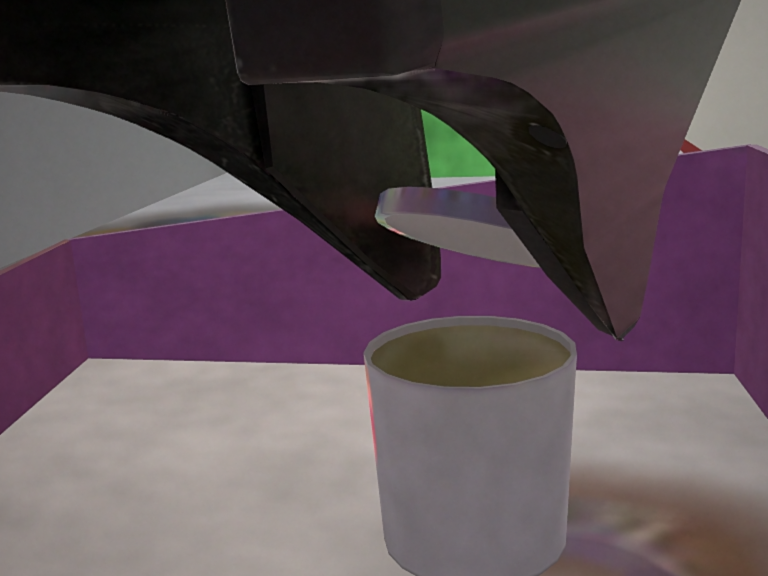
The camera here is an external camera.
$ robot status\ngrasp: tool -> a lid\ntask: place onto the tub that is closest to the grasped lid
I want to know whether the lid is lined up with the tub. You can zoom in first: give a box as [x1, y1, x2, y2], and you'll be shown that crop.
[310, 110, 690, 490]
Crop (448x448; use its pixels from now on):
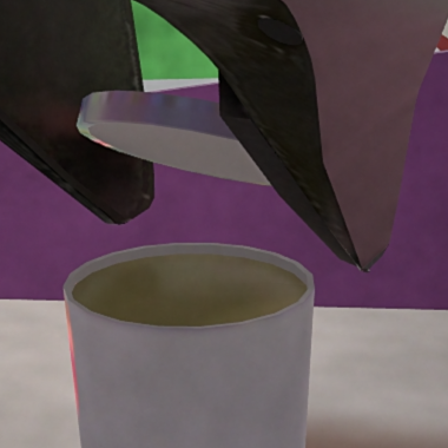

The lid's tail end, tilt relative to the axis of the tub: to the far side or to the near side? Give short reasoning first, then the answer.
If it were straight, the lid would be seen about 77° from end-on
It's seen about 99° from end-on
Its tail end leans 99 - 77 = 22° to the far side, so its leading end points to the near side
So: far side

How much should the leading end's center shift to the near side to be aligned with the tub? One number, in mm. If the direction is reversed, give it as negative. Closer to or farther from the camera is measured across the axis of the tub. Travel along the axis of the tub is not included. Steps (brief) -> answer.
Leading end at (208, 156), tub at (187, 280)
Gap along the axis ≈ 20.6 mm
Pushed straight on, it lands at (210, 266)
Its miss has a component of 13.9 px to the far side
Scale that way ≈ 1.86 px/mm
Offset = 13.9 / 1.86 = 7.5 mm
So: 7.5

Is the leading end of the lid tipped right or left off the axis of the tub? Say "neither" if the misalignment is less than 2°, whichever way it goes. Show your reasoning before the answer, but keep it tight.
Leading end at (208, 156)
10 mm back along its center line: (220, 102)
If it were straight, that would be at (207, 100)
The difference has a component of 13.3 px right
At about 5.71 px/mm, that's 13.3 / 5.71 = 2.3 mm
Its tail end leans asin(2.3 / 10) = 13° that way, so its leading end points left
So: left

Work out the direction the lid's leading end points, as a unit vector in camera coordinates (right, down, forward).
[-0.22, 0.97, -0.08]

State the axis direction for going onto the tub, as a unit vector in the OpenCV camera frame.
[0.05, 0.96, 0.27]

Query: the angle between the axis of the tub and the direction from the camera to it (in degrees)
70

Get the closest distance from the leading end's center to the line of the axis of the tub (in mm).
8.5
